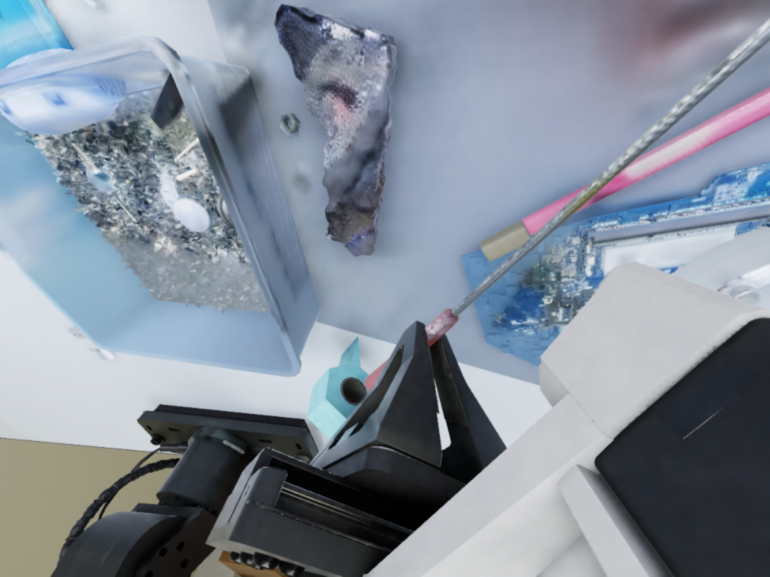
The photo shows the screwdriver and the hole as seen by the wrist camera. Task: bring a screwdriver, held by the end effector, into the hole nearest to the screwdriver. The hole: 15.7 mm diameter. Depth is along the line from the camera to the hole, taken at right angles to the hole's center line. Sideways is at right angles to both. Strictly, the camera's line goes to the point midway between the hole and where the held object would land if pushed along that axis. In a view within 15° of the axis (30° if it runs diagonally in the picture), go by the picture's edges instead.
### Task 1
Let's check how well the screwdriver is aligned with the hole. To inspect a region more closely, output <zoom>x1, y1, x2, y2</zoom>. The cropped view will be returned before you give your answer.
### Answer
<zoom>320, 340, 420, 440</zoom>
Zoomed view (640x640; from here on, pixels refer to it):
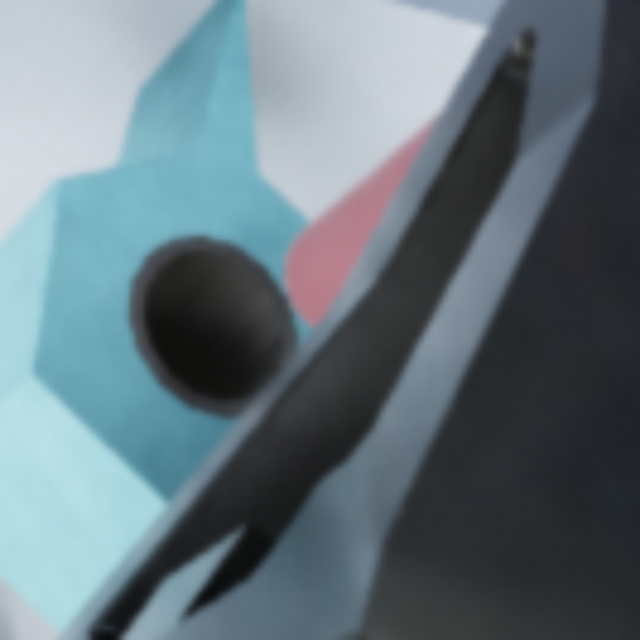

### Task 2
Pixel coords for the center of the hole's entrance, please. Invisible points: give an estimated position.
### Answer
(215, 324)

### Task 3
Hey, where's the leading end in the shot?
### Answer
(327, 289)

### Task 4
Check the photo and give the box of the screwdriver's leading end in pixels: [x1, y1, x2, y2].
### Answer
[278, 237, 375, 343]

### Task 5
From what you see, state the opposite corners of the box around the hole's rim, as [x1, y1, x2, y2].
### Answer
[142, 249, 284, 402]

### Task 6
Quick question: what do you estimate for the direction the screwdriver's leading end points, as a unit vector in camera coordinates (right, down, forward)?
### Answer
[-0.48, 0.60, 0.64]

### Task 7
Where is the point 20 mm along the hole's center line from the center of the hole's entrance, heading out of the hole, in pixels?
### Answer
(314, 228)

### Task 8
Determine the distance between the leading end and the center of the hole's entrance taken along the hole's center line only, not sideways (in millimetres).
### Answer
9.3 mm

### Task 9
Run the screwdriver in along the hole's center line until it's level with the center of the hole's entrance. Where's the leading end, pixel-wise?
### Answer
(281, 331)

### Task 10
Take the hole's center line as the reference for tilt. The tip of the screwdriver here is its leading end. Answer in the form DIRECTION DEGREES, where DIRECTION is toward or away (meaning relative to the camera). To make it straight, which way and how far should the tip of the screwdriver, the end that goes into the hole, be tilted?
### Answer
toward 6

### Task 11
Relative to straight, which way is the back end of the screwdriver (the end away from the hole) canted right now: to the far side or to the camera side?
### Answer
Camera side

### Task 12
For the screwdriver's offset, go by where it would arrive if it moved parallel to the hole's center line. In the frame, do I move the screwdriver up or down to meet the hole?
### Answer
up

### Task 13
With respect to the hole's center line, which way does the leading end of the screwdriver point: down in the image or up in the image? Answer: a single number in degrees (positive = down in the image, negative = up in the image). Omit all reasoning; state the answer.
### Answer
0

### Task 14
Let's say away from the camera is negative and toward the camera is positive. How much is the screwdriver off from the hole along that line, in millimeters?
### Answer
-5.7 mm

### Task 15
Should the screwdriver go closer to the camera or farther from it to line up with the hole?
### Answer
Closer
